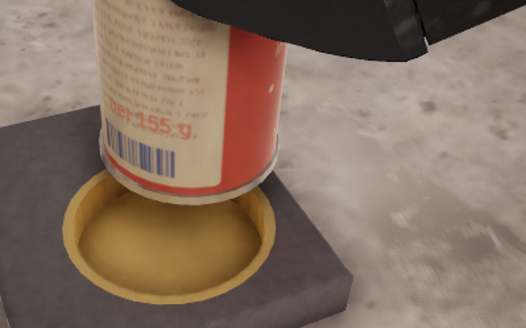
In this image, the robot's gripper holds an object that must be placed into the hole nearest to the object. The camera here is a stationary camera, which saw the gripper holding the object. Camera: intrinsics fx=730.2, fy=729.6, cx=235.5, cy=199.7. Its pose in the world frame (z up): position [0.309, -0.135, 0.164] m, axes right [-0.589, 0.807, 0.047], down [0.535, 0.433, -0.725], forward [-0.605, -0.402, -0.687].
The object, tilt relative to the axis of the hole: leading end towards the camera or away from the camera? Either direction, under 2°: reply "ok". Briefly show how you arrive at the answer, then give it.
If it were straight, the object would be seen about 51° from end-on
It's seen about 51° from end-on
Its back end leans 51 - 51 = 0°
Final answer: ok
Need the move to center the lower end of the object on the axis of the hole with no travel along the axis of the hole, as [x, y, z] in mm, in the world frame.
[21.6, 10.6, 0.0]
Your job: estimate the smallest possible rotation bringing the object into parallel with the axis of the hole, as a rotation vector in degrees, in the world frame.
[1, 0, 0]
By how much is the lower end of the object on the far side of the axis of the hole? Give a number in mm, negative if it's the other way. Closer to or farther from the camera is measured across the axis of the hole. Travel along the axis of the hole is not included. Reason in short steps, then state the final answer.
Leading end at (189, 143), hole at (170, 221)
Gap along the axis ≈ 7.8 mm
Pushed straight in, it lands at (189, 164)
Its miss has a component of 56.4 px away from the camera
Scale that way ≈ 2.41 px/mm
Offset = 56.4 / 2.41 = 23.4 mm
Final answer: 23.4
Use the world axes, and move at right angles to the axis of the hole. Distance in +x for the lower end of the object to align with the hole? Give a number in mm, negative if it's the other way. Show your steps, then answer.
Move right ≈ -5.5 mm, along [-0.64, 0.77, 0.00]
Move away from the camera ≈ -23.4 mm, along [-0.77, -0.64, 0.00]
x: -5.5 × -0.64 + -23.4 × -0.77 = 21.5 mm
Final answer: 21.5
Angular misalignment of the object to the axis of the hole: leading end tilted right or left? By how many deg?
1° left
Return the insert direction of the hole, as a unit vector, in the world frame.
[0.00, 0.00, -1.00]
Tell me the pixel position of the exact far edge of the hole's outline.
(170, 159)
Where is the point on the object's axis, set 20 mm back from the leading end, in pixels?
(190, 86)
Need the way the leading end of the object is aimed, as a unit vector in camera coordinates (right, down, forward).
[-0.06, 0.72, 0.69]
